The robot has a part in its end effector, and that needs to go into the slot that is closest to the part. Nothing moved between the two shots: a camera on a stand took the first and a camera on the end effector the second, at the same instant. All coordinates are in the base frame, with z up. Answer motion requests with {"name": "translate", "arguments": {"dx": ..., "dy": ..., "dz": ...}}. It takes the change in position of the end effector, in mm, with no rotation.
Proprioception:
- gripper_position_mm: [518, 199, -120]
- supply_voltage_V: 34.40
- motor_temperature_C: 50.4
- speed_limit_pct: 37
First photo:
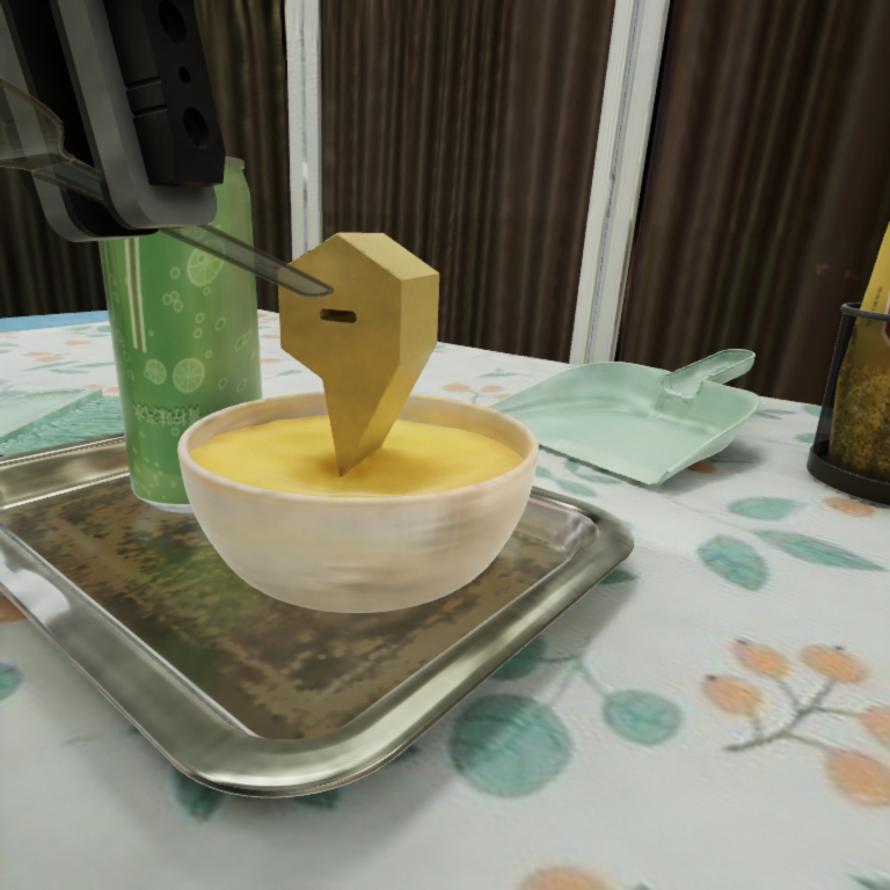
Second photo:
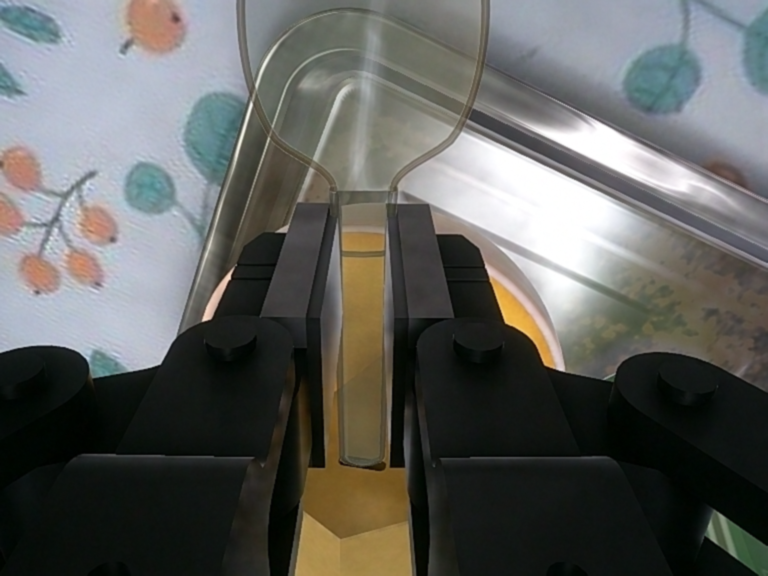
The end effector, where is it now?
[518, 199, -120]
